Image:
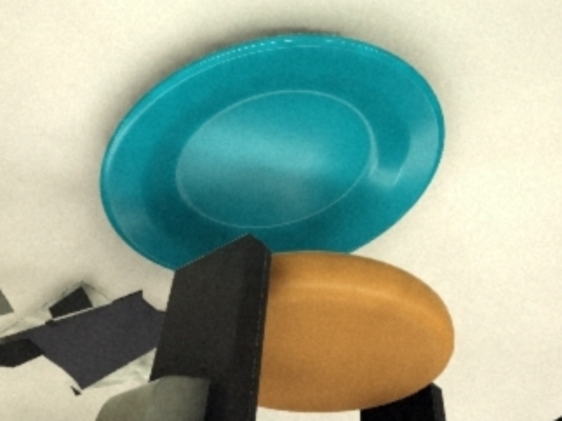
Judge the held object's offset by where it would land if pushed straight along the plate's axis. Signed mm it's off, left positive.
1.7 mm
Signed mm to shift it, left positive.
-1.7 mm
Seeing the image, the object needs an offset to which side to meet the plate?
The right
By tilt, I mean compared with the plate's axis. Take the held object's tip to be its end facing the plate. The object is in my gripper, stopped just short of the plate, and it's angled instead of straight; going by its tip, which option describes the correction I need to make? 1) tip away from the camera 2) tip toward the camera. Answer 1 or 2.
2
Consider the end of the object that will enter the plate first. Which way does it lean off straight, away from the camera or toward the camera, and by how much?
Away from the camera, 4°
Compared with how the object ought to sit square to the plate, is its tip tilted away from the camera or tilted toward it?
Away from the camera
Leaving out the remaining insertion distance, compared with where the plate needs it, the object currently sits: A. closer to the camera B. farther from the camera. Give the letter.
B
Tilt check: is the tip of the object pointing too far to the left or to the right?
right
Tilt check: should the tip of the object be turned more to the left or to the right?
left
